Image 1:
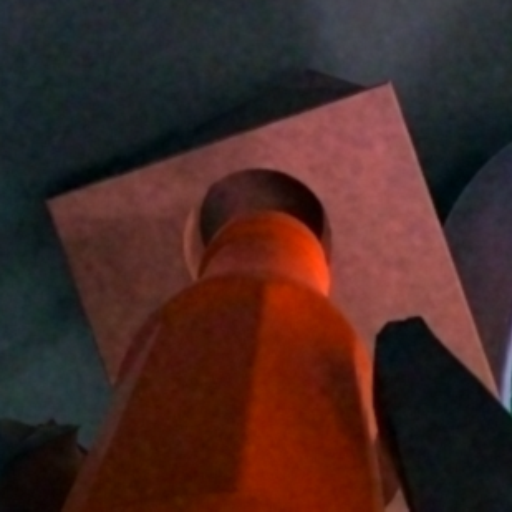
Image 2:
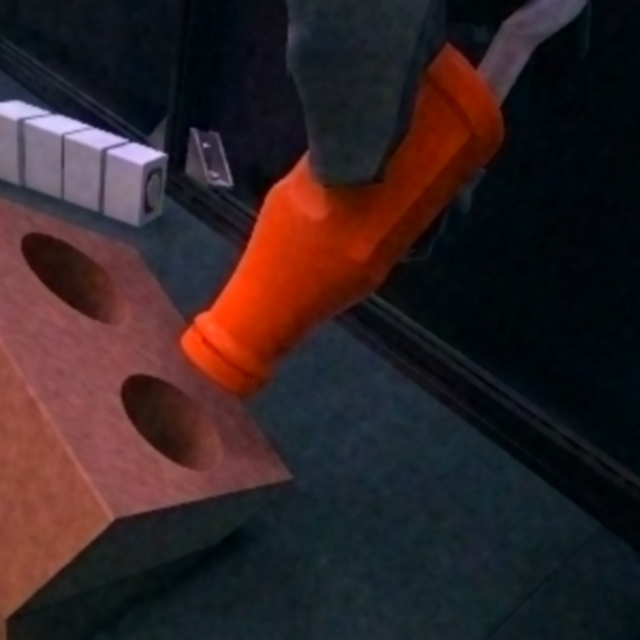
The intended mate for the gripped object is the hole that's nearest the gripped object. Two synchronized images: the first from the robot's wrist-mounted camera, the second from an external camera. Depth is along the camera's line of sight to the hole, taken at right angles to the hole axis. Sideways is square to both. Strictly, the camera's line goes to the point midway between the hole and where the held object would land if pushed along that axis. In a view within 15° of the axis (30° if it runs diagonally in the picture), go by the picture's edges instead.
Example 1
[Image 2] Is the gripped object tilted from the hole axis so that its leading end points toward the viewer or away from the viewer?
toward
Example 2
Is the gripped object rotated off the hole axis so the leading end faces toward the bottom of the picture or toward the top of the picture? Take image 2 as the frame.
down
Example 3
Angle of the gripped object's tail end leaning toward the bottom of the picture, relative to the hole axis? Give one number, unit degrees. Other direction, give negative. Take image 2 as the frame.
-6
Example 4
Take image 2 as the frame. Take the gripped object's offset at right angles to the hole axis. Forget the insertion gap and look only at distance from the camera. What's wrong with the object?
Too close to the camera.
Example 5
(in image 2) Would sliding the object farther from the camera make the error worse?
No
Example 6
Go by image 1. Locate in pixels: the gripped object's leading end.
(265, 266)
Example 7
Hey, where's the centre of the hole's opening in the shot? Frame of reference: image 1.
(257, 242)
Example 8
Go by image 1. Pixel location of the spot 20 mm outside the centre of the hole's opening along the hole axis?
(253, 265)
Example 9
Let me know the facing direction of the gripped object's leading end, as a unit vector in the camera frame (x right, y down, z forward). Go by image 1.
[0.04, -0.18, 0.98]
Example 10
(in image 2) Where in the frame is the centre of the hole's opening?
(175, 422)
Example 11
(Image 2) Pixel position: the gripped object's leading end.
(217, 370)
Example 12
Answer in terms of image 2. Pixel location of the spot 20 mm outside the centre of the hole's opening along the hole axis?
(233, 366)
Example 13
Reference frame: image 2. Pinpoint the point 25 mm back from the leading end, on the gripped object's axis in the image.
(290, 283)
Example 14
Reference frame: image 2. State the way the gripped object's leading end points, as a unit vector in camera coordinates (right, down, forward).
[-0.67, 0.71, 0.19]
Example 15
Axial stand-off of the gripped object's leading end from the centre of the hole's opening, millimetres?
16.9 mm
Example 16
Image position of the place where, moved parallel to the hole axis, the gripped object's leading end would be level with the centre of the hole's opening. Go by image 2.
(168, 417)
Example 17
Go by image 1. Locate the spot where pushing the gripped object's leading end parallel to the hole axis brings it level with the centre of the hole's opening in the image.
(267, 246)
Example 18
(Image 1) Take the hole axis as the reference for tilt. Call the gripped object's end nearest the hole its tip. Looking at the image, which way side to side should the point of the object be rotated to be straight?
Left
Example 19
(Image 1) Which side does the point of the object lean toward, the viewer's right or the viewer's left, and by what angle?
The viewer's right, 2°
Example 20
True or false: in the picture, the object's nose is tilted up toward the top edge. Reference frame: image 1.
True
